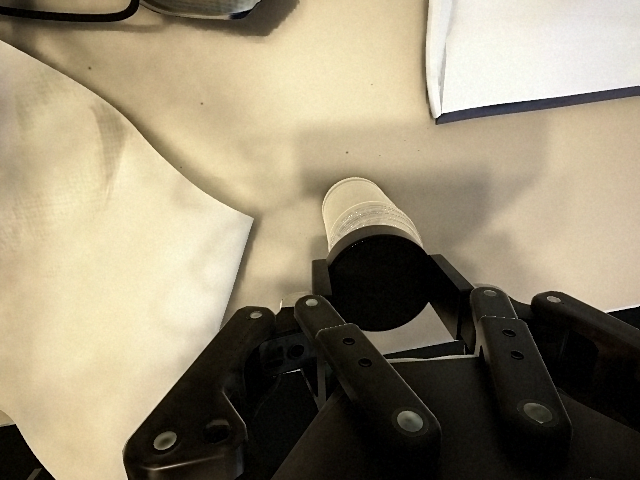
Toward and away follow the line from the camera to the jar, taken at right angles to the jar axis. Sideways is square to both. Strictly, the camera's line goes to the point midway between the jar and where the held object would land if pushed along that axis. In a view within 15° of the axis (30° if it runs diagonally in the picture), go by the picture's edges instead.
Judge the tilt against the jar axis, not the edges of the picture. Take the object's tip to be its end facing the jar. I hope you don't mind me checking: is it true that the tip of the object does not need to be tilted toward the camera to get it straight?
Yes
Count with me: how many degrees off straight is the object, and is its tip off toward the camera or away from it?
3 degrees, toward the camera.
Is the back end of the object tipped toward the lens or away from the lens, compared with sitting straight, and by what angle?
Away from the lens, 3°
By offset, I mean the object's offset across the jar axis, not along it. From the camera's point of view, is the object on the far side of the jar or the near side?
The far side
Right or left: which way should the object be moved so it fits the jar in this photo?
right
